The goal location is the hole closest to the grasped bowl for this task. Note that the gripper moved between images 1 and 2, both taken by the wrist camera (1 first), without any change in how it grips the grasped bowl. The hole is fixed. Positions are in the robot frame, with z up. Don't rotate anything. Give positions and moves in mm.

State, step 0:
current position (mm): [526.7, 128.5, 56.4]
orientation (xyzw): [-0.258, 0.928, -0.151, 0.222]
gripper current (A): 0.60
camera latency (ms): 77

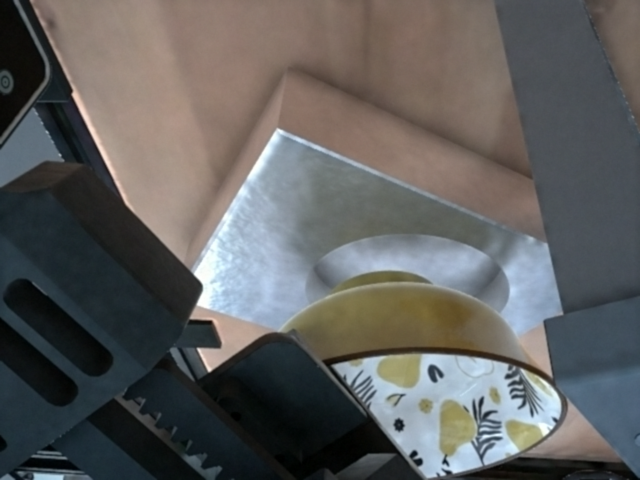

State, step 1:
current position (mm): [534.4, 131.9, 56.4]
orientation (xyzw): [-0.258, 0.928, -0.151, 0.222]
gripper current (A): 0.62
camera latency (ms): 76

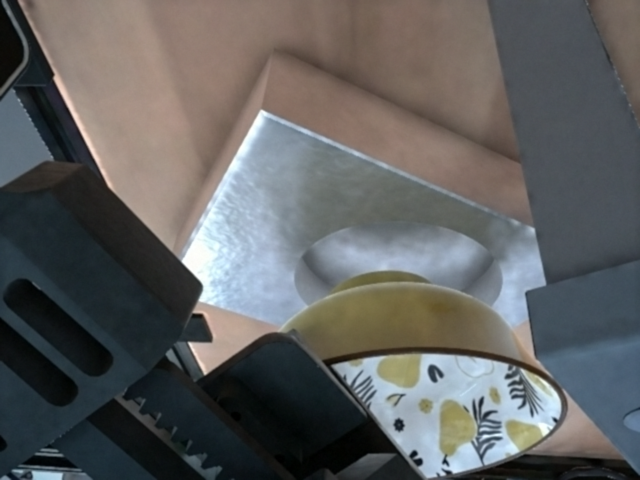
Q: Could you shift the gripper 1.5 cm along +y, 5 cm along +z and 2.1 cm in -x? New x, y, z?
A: [513.4, 146.9, 106.4]
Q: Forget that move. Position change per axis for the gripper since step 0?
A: [7.7, 3.4, 0.0]
